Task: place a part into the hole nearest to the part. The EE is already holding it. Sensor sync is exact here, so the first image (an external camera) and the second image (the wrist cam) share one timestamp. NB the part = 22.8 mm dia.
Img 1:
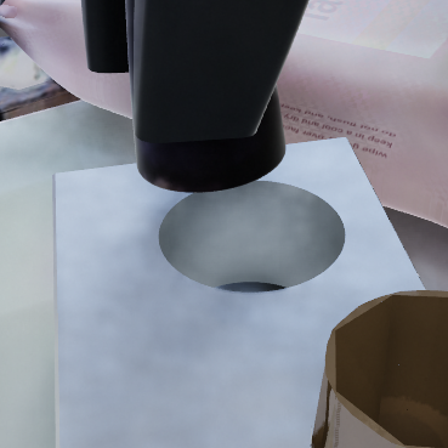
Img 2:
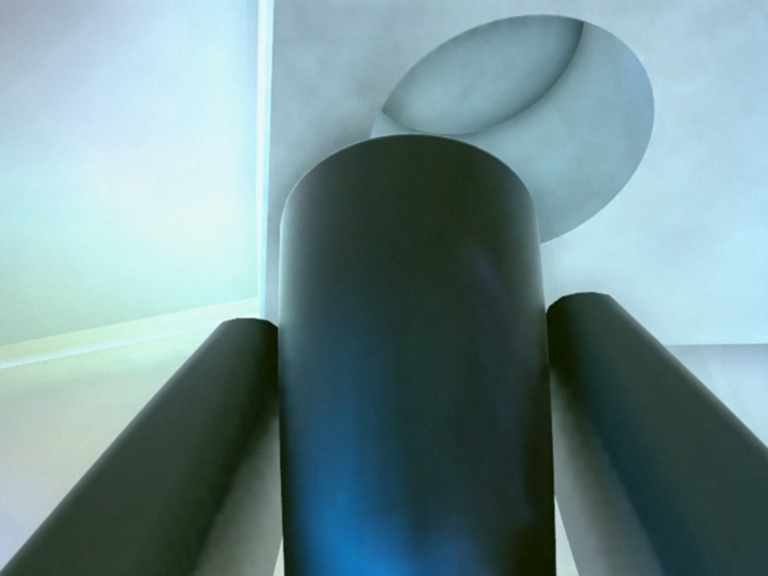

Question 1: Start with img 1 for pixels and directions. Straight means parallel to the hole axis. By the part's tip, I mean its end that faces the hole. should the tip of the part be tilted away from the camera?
yes
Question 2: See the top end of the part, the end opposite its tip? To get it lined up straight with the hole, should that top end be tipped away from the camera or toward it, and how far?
Toward the camera, 6.1 degrees.
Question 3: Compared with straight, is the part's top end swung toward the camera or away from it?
The top end is swung away from the camera.
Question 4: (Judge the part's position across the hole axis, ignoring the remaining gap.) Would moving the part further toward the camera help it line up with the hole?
Yes
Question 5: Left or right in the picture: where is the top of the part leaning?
Left
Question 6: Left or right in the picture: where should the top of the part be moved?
Right
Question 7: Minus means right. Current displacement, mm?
6 mm
